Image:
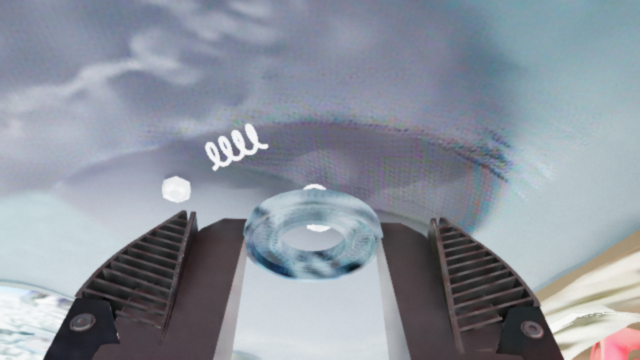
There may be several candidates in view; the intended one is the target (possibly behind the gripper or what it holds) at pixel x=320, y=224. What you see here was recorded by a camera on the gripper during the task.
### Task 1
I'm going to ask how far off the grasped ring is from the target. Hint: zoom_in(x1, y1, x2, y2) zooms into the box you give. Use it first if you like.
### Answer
zoom_in(200, 110, 410, 320)
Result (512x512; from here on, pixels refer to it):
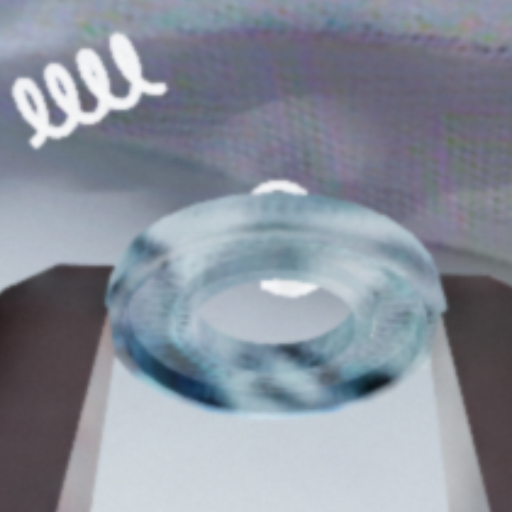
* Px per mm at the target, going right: 6.8
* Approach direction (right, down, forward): [-0.03, -0.74, 0.67]
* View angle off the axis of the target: 53°
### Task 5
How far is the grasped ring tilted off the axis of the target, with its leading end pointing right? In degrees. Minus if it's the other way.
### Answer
1
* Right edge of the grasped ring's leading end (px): (440, 296)
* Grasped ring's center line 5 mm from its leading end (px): (275, 328)
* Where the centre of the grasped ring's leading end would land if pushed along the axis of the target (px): (274, 272)
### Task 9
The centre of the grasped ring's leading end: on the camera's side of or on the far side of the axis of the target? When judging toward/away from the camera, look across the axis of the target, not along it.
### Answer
Camera's side
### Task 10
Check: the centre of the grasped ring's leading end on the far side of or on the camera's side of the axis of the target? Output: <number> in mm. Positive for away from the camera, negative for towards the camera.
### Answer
-2
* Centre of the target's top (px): (293, 279)
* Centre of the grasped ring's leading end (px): (274, 299)
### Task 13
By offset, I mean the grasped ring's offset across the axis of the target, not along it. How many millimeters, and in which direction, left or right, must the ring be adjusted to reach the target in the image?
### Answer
3 mm, right
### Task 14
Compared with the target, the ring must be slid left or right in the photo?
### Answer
Right
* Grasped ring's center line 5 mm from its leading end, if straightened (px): (275, 328)
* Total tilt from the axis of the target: 1°
